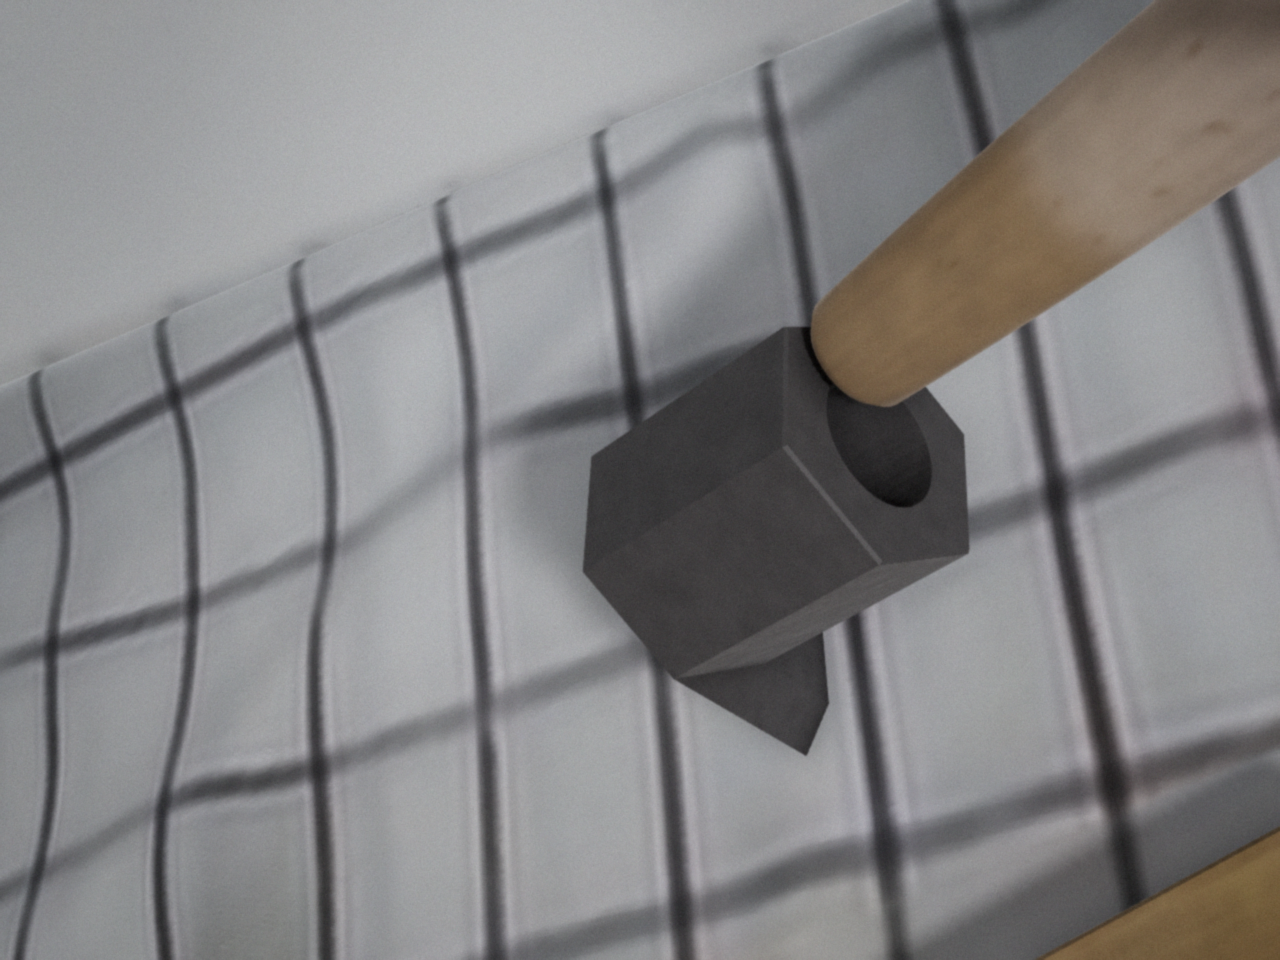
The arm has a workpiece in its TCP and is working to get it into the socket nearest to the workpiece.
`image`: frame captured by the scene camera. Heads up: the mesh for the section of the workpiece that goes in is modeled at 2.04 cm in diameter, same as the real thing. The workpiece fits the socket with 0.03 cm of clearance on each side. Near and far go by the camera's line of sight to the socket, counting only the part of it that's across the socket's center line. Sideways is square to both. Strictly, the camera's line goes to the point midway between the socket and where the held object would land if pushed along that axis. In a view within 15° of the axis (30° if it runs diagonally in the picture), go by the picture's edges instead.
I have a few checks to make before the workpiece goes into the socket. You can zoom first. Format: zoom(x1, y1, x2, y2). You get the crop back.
zoom(550, 0, 1230, 680)
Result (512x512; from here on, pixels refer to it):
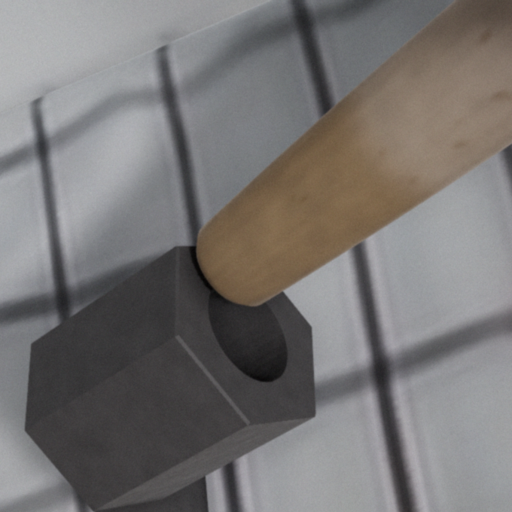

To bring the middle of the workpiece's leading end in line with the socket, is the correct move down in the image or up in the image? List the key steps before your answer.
Leading end at (222, 272), socket at (248, 330)
Gap along the axis ≈ 1.3 mm
Pushed straight in, it lands at (217, 275)
Its miss has a component of 63.1 px up in the image
Scale that way ≈ 5.33 px/mm
Offset = 63.1 / 5.33 = 11.8 mm
Answer: down

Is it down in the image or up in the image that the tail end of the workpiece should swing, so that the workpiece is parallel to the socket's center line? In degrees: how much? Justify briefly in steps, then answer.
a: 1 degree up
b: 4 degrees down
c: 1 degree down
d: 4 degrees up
Leading end at (222, 272)
50 mm back along its center line: (423, 119)
If it were straight, that would be at (432, 137)
The difference has a component of 20.3 px up in the image
At about 5.92 px/mm, that's 20.3 / 5.92 = 3.4 mm
Its tail end leans asin(3.4 / 50) = 4° that way, so its leading end points down in the image
Answer: b
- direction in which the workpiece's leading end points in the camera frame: [-0.62, 0.49, 0.61]
